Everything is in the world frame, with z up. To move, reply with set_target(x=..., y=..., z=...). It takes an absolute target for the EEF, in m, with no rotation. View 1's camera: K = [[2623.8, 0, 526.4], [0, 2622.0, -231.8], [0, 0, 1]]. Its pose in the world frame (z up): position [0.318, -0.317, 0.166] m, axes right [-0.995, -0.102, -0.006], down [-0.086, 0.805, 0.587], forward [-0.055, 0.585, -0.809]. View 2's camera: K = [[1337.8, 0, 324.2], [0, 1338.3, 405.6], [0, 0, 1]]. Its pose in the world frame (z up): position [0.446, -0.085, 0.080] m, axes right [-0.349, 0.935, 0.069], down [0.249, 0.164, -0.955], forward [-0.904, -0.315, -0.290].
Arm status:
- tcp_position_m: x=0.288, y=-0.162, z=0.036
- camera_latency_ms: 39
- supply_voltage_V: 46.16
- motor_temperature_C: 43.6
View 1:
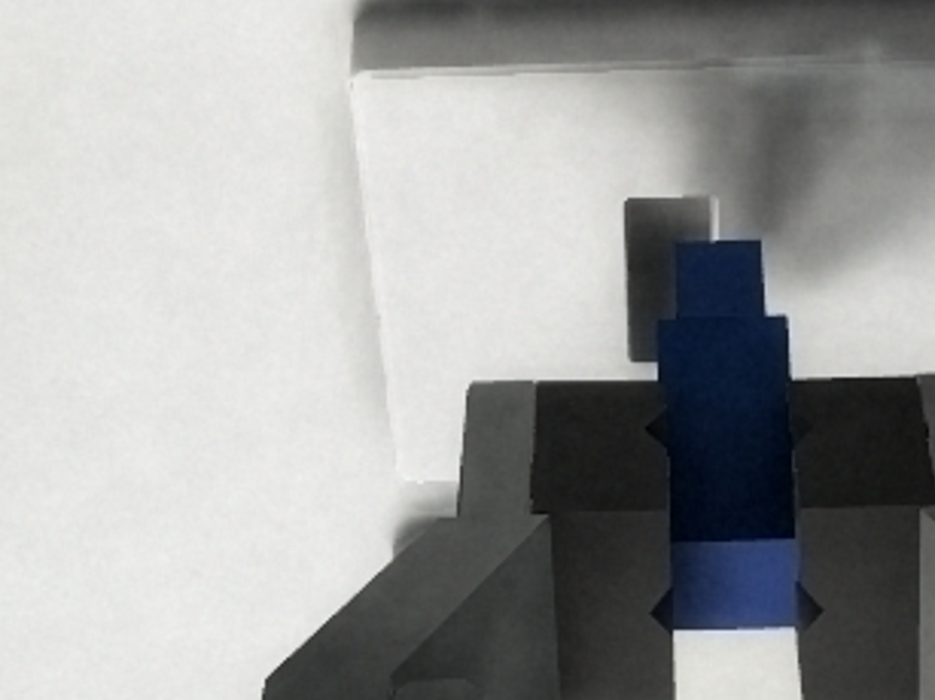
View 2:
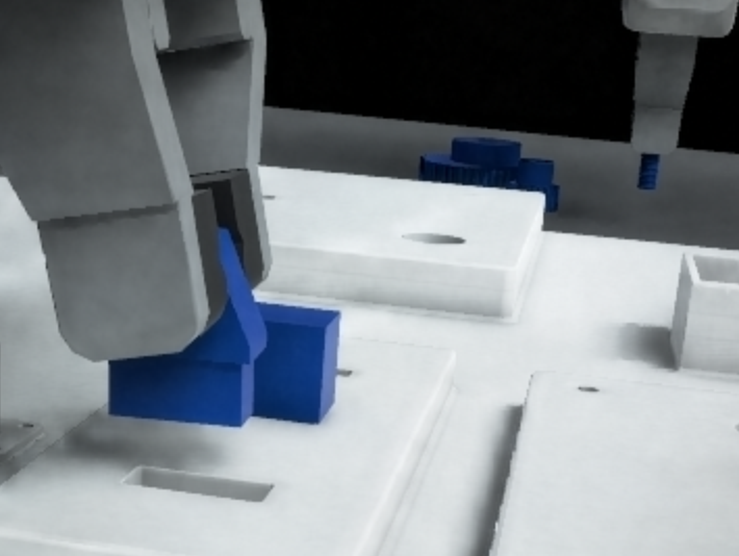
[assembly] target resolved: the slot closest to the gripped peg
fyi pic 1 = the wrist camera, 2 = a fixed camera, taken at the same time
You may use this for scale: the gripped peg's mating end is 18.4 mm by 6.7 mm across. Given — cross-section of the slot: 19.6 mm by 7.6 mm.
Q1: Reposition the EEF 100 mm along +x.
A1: set_target(x=0.388, y=-0.162, z=0.036)
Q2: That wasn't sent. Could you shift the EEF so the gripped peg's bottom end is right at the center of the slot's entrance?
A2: set_target(x=0.291, y=-0.158, z=0.028)
